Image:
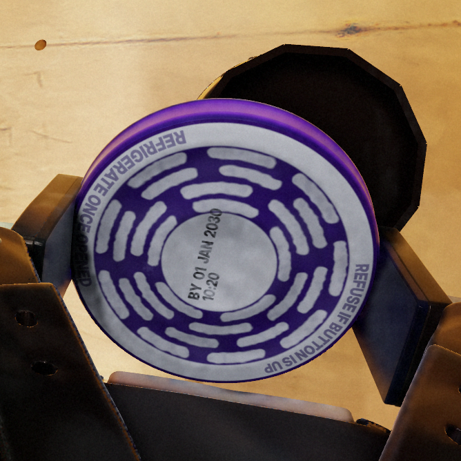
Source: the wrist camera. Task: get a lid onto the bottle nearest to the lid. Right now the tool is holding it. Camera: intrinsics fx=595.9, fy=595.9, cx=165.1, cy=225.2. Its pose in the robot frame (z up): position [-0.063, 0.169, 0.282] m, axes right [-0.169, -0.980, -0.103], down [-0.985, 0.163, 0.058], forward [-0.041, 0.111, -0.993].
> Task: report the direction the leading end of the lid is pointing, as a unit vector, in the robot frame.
[0.40, -0.08, -0.91]

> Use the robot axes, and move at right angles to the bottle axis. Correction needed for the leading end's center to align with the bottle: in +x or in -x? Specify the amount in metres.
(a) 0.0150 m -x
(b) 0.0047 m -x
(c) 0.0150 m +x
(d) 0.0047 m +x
c

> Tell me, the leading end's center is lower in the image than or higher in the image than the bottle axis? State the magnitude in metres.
Lower, 0.0187 m

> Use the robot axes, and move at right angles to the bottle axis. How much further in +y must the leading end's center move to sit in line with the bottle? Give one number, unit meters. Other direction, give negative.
-0.0232

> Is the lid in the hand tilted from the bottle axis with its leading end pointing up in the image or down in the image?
Up

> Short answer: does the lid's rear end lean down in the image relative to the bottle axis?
Yes

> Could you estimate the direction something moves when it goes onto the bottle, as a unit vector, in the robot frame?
[0.00, 0.00, -1.00]

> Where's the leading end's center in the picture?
(219, 245)

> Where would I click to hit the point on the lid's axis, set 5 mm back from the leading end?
(218, 256)

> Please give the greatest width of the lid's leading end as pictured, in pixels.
303 px

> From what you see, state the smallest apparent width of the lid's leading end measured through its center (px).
264 px

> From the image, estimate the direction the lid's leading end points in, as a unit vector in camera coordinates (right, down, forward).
[0.11, -0.46, 0.88]

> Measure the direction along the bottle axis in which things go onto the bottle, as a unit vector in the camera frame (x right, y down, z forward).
[0.10, -0.06, 0.99]

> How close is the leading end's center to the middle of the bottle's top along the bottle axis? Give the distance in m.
Unclear from nearly end-on: probably 0.0140 to 0.0310 m. A side view would help.

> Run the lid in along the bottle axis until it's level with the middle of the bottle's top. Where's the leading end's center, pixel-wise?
(220, 238)

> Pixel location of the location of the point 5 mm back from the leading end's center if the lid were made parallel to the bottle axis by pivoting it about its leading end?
(219, 247)
